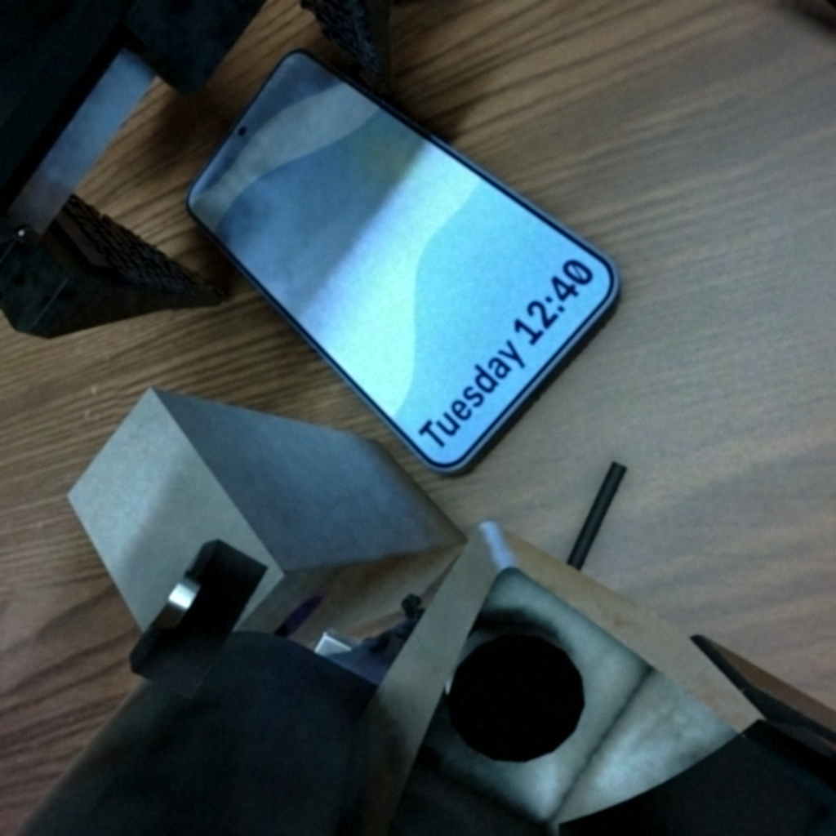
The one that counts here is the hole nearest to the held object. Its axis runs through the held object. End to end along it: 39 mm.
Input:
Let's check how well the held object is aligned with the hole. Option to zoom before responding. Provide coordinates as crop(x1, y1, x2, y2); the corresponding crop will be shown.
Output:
crop(240, 580, 360, 700)
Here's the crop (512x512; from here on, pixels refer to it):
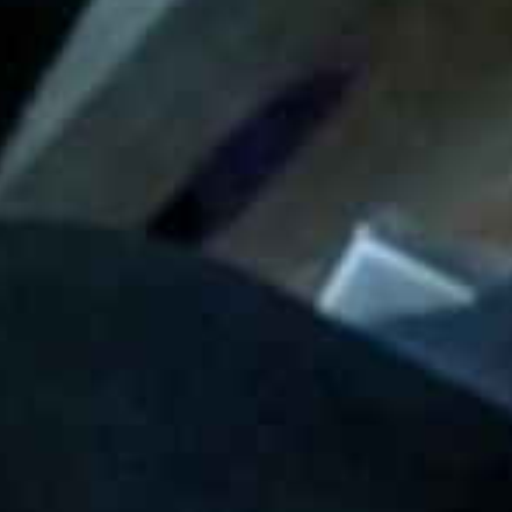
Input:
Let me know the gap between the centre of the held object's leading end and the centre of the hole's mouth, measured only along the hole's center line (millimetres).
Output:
6.0 mm
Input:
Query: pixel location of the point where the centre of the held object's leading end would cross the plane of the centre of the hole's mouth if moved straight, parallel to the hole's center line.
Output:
(244, 169)
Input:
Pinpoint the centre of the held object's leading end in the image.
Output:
(323, 283)
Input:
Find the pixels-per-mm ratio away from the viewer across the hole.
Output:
6.4
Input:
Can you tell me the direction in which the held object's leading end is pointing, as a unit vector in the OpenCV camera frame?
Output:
[-0.86, -0.49, -0.13]
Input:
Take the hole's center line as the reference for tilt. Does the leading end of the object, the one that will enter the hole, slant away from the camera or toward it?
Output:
toward
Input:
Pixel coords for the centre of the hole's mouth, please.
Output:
(236, 173)
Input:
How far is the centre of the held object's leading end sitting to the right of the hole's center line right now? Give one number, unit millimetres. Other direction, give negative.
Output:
+0.4
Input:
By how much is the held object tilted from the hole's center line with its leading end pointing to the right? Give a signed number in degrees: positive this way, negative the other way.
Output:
-26.2
